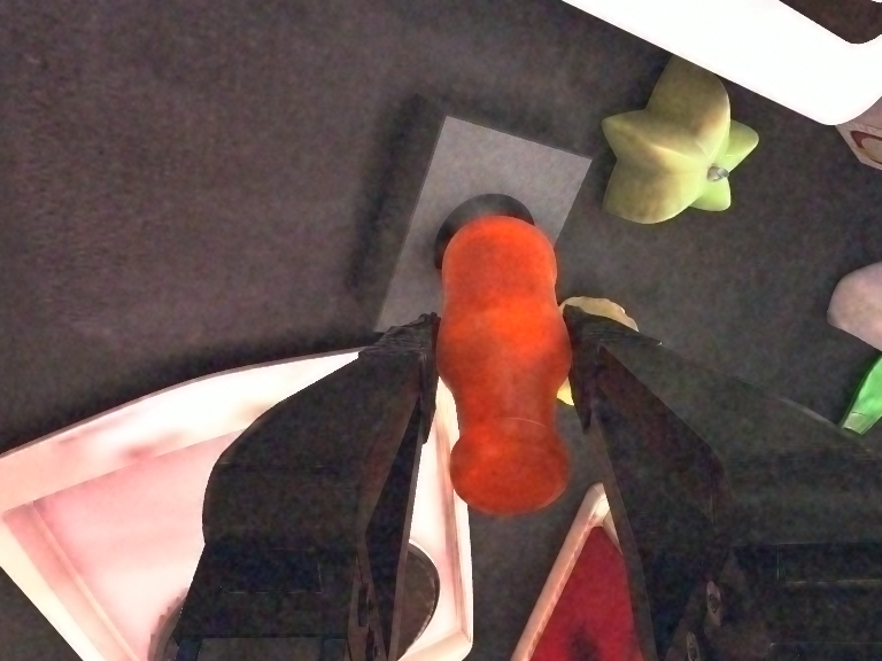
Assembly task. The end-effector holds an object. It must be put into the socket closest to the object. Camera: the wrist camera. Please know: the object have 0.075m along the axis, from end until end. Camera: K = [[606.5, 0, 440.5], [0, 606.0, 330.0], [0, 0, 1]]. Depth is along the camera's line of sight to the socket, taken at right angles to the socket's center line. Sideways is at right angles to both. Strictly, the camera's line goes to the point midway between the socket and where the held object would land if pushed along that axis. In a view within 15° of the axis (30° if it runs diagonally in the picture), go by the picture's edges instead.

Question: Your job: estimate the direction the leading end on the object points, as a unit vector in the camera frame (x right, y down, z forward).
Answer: [0.04, -0.61, 0.79]

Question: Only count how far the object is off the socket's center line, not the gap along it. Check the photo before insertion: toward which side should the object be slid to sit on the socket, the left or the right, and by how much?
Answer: The right, 0.7 mm

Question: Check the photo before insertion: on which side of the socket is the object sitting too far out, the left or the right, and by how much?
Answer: The left, 0.7 mm

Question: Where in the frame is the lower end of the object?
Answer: [498, 261]

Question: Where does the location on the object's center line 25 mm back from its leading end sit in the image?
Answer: [501, 316]

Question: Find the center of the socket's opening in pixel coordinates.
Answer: [485, 245]

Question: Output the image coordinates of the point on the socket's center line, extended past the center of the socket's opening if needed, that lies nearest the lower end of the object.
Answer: [499, 259]

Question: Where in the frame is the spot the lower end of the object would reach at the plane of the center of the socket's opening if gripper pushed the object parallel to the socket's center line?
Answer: [484, 247]

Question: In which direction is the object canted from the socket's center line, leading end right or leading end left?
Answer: right

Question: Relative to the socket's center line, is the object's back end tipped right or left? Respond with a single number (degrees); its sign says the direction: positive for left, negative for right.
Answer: 20

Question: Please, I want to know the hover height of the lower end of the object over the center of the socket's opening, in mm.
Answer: 9.1

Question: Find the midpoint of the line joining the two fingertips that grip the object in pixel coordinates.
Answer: [500, 319]
